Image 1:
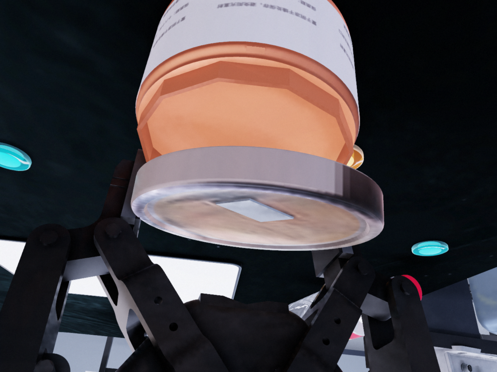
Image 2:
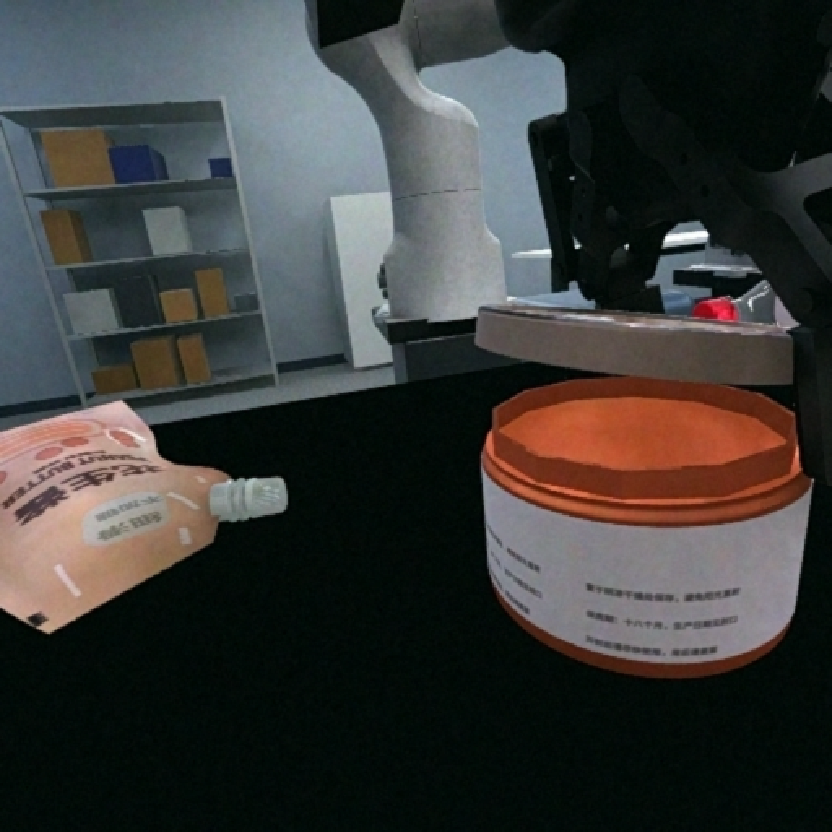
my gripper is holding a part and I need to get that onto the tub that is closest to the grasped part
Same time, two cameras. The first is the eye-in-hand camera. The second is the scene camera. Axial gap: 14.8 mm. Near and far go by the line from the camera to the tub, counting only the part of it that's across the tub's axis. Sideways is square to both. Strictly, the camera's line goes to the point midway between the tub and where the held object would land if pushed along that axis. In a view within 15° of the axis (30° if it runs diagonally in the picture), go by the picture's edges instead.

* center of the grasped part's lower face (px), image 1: [257, 198]
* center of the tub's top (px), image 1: [244, 157]
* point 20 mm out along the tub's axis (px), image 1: [239, 204]
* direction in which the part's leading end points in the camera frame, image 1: [0.09, -0.94, 0.34]
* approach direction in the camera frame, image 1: [0.07, -0.86, 0.50]
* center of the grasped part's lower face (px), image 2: [626, 354]
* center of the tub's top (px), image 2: [630, 412]
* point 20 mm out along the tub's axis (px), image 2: [631, 341]
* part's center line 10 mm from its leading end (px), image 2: [632, 319]
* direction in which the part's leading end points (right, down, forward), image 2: [-0.07, 0.97, 0.25]
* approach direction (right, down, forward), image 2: [0.10, 0.95, 0.31]
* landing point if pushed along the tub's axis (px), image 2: [625, 404]
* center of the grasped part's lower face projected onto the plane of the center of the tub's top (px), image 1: [259, 164]
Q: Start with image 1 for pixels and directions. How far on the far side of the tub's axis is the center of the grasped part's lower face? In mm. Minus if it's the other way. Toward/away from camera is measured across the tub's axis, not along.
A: +4.2
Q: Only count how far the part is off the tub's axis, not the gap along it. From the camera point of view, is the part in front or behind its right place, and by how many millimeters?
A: Behind, 4.2 mm
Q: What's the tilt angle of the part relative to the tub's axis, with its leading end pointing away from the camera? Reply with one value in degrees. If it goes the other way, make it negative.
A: -10
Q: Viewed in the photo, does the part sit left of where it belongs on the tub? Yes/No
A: No
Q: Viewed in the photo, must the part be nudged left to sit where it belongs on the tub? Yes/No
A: Yes
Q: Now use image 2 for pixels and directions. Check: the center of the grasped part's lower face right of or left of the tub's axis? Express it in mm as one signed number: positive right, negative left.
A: -1.4
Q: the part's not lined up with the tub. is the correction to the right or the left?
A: to the right
